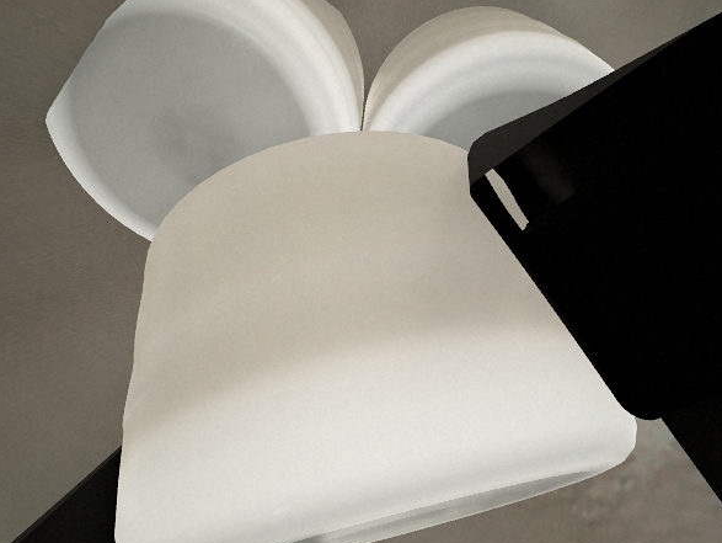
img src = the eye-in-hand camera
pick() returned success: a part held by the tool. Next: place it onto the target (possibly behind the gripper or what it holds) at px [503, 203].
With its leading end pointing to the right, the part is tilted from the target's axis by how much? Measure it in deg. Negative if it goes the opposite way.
-9

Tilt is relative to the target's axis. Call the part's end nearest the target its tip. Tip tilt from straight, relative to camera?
18° toward the camera.

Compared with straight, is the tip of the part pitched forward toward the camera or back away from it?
The tip is pitched forward toward the camera.
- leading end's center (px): x=345, y=283
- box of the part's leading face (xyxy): [145, 130, 516, 361]
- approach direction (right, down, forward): [0.02, -0.62, 0.79]
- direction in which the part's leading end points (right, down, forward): [-0.21, -0.79, 0.58]
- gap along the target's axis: 18.8 mm
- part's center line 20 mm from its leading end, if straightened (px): x=333, y=399
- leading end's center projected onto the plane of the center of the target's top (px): x=352, y=218
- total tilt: 20°
